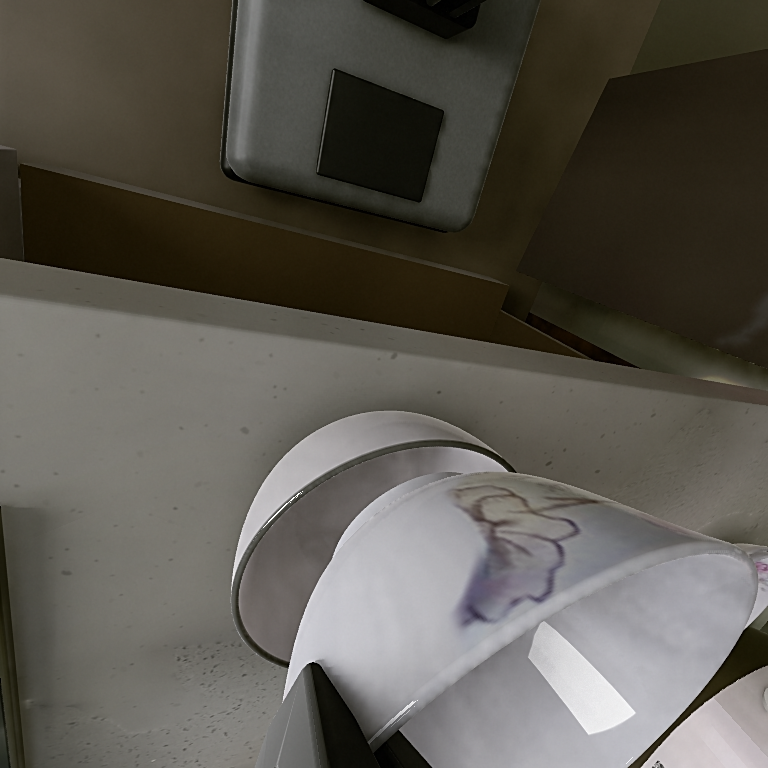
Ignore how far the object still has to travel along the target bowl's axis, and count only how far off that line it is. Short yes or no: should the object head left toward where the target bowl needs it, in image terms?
Yes
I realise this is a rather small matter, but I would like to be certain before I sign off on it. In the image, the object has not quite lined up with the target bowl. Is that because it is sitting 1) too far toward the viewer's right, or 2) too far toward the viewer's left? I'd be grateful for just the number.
1
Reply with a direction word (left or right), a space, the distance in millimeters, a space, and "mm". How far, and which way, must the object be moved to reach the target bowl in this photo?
left 10 mm
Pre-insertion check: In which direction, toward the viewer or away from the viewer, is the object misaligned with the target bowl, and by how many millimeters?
Toward the viewer, 19 mm
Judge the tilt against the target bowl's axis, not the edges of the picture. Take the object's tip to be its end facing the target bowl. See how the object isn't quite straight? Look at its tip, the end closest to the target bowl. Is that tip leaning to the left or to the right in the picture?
Left
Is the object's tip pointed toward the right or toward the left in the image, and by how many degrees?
Toward the left, 2.9°
